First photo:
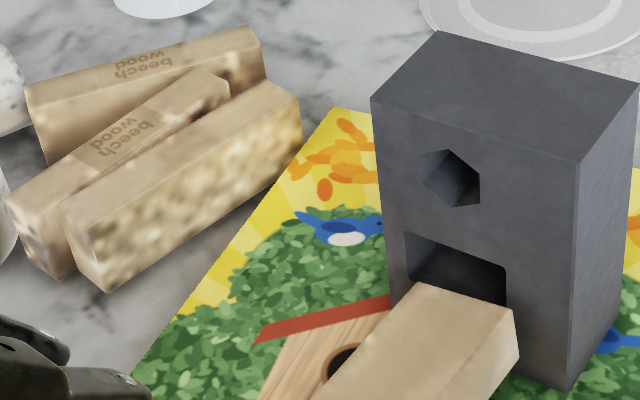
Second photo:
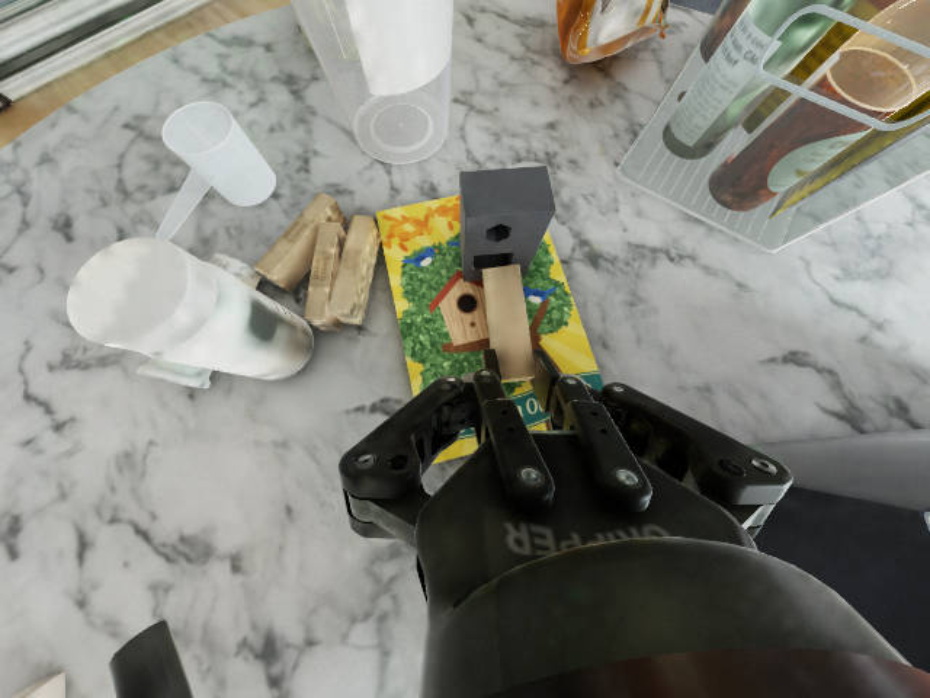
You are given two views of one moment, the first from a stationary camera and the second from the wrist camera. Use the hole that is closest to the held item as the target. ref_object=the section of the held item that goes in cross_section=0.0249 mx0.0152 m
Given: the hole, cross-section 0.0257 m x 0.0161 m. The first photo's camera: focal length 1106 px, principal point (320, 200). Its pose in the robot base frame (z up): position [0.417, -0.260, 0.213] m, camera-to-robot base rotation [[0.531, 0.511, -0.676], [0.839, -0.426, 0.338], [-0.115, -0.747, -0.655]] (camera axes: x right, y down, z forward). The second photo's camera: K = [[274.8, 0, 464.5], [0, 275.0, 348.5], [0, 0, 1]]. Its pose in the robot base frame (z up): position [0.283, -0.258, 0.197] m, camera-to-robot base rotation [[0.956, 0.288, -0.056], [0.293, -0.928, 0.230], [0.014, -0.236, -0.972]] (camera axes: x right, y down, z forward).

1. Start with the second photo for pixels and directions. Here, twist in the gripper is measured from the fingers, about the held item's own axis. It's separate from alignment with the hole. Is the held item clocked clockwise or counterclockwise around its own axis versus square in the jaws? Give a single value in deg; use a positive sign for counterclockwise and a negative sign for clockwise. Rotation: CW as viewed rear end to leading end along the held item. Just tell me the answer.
8

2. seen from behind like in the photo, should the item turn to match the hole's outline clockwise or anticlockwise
clockwise

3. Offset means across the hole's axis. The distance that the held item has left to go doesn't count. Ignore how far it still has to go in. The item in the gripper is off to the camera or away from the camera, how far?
Away from the camera, 8.5 mm.

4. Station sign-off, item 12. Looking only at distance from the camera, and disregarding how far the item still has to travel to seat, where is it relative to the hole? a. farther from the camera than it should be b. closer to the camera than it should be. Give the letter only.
a

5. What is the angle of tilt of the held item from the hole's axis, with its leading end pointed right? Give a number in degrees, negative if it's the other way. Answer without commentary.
0

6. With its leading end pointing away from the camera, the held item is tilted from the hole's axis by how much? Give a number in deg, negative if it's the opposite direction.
1

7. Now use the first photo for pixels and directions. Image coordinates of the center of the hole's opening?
(454, 273)

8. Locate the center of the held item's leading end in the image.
(468, 318)

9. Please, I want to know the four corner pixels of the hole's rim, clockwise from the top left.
(403, 229), (506, 267), (506, 318), (408, 279)

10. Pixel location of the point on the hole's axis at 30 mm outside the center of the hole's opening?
(383, 364)

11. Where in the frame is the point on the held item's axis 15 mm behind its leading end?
(433, 361)

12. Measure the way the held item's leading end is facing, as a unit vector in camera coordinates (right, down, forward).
[0.58, -0.57, 0.58]

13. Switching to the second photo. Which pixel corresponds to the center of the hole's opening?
(492, 261)

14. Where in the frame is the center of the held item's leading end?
(500, 271)

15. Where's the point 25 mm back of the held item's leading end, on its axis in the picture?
(505, 305)

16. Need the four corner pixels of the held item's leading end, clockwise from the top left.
(481, 268), (519, 263), (517, 274), (483, 279)

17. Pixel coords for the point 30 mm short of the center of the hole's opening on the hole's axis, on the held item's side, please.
(498, 303)

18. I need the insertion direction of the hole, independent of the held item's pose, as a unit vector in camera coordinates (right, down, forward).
[-0.10, -0.97, 0.23]

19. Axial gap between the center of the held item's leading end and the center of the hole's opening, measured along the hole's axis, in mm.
4.3 mm

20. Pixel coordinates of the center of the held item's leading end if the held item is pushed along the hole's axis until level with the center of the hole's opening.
(499, 266)

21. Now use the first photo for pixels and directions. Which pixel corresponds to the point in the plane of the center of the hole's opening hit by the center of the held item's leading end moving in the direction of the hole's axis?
(477, 305)

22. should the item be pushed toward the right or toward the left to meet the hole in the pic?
toward the left

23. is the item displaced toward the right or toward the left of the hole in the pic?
toward the right

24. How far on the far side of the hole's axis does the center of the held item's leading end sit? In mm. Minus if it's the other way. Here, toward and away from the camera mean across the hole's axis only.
4.3

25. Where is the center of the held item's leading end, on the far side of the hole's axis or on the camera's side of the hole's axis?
far side
